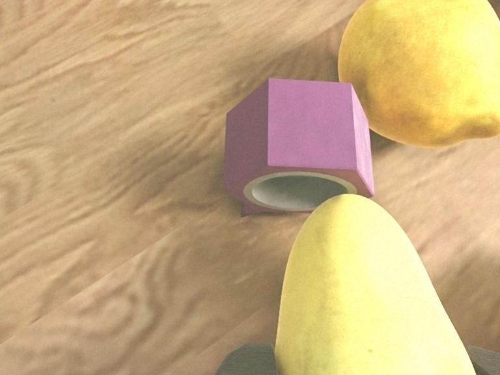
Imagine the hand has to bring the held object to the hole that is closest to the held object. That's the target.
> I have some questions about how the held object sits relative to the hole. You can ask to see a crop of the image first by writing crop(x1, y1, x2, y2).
crop(160, 65, 470, 375)
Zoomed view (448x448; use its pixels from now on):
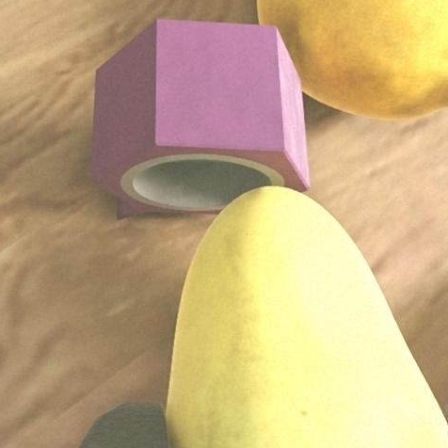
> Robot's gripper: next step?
Swing the held object's tail end 3° to the far side, pivoting on its leading end. Shift the held object 0.017 m left and 0.002 m to the far side. Then slide it straight in.
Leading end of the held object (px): [269, 190]
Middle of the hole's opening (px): [201, 185]
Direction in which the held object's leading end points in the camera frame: [0.03, -0.91, 0.41]
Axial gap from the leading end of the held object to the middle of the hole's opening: 0.003 m
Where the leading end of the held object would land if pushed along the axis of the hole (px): [268, 180]
